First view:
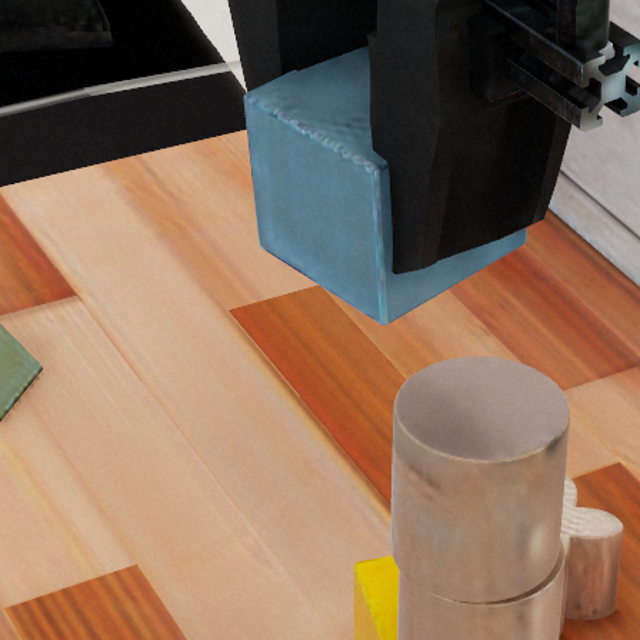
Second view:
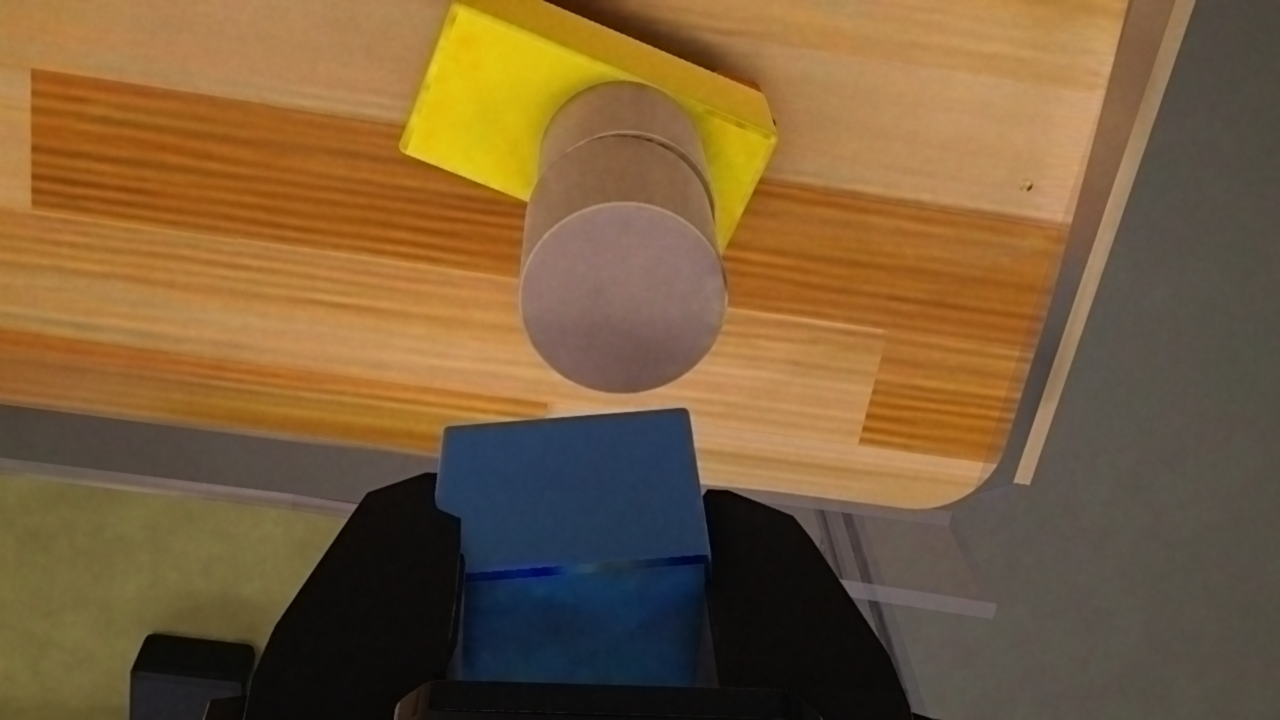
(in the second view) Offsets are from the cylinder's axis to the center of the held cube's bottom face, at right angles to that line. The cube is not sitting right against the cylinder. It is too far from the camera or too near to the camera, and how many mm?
Too far from the camera, by 14.1 mm.

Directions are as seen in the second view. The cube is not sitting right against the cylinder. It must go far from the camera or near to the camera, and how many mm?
Near to the camera, by 14.1 mm.

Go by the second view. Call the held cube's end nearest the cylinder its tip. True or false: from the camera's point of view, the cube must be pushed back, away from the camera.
False

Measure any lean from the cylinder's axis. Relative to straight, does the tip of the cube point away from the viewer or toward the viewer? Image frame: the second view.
toward

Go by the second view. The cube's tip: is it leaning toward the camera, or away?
toward

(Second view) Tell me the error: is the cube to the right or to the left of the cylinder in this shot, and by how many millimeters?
To the left, 6.8 millimeters
